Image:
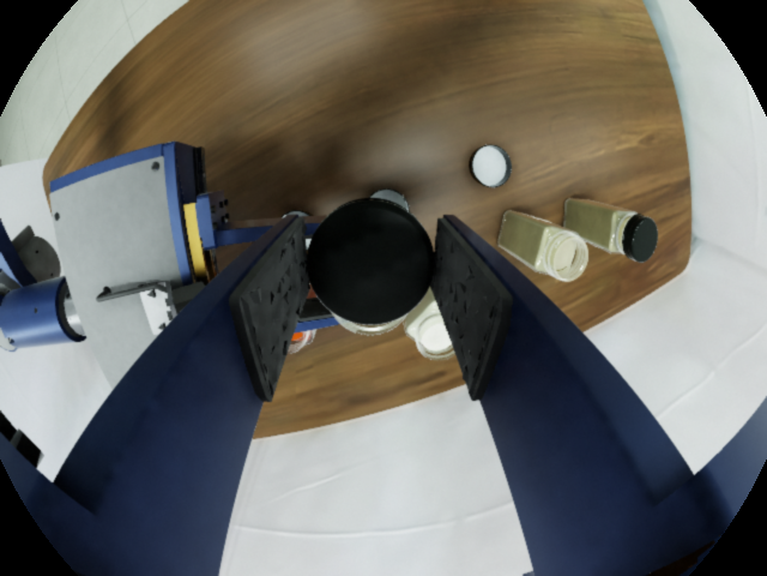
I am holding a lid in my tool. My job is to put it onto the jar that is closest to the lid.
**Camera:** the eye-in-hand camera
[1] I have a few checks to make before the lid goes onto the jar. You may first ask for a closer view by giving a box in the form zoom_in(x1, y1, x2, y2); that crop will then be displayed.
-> zoom_in(200, 70, 560, 430)
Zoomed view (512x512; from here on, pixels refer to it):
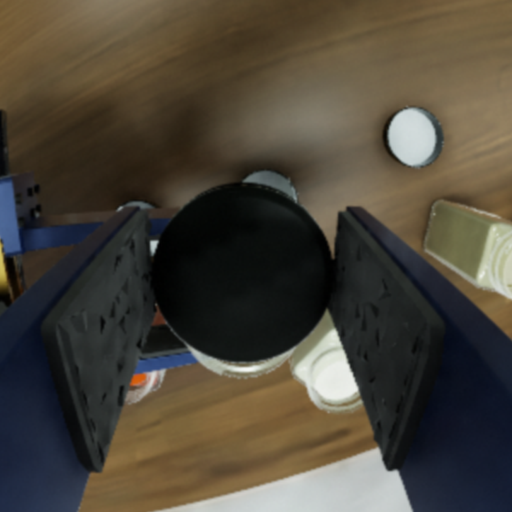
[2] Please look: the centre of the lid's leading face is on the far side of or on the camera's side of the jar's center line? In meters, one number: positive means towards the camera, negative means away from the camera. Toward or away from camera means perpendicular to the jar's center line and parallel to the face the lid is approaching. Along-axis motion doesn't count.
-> 0.0237
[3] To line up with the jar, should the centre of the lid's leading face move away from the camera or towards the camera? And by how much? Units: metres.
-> 0.0237 m away
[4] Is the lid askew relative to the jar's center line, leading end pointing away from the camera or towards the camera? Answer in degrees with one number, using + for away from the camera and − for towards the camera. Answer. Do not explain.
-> 5
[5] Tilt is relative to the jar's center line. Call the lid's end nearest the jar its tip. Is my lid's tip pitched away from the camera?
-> Yes.
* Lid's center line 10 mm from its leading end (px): [242, 277]
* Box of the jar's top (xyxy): [182, 271, 301, 379]
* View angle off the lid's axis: 12°
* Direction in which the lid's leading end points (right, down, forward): [-0.03, -0.30, 0.95]
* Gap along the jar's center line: 0.0160 m
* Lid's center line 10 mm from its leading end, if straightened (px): [242, 281]
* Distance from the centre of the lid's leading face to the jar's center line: 0.0237 m
